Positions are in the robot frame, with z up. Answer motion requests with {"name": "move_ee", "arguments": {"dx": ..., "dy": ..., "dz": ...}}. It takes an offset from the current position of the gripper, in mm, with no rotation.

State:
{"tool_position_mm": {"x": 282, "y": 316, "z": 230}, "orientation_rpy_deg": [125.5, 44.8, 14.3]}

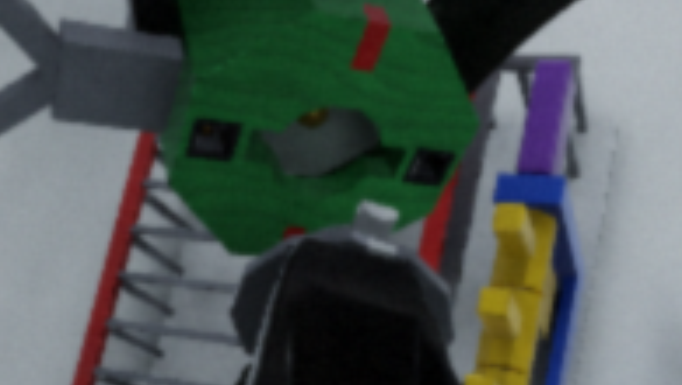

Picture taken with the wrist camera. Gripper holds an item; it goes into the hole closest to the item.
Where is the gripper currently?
{"x": 282, "y": 316, "z": 230}
